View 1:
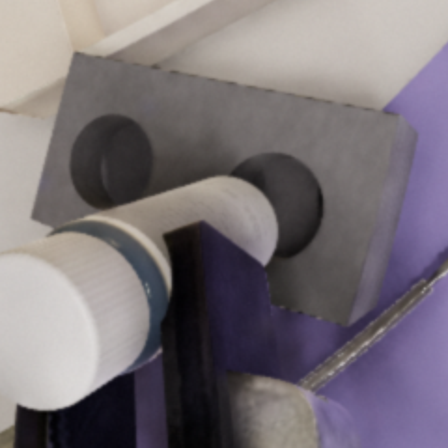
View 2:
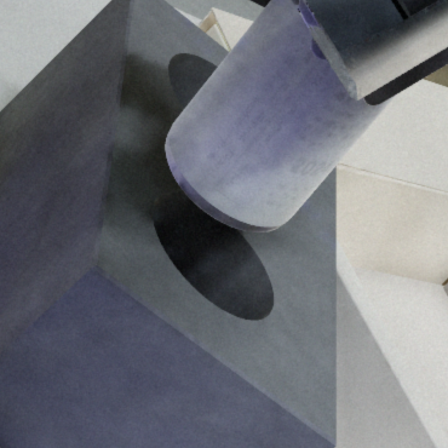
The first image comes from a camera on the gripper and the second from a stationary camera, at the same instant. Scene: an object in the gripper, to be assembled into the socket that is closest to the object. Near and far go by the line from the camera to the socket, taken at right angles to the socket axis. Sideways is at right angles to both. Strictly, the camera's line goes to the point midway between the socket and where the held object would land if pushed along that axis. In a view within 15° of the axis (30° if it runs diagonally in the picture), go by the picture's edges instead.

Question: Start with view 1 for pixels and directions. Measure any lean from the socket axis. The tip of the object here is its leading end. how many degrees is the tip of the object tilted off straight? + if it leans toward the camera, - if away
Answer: -4°

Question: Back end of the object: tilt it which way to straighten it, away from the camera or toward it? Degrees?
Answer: Away from the camera, 4°

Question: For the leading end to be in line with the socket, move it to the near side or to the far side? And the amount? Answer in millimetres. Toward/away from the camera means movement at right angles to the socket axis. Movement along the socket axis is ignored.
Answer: near side, 6.4 mm

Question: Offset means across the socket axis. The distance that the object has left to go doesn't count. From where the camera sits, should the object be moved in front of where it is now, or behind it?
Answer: in front

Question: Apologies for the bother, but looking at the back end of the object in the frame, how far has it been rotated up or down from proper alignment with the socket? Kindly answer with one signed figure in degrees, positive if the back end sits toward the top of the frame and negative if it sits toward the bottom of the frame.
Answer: -10°

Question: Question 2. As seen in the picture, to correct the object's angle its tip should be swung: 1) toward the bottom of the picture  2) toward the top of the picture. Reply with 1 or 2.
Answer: 1
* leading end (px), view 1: [229, 227]
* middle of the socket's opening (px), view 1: [269, 207]
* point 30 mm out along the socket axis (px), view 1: [219, 203]
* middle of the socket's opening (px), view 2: [213, 255]
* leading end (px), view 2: [224, 180]
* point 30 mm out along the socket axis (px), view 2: [342, 137]
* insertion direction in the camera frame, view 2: [-0.69, 0.61, 0.39]
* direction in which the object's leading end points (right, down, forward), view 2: [-0.57, 0.63, 0.53]
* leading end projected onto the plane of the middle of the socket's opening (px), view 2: [186, 216]
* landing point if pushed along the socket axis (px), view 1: [243, 227]
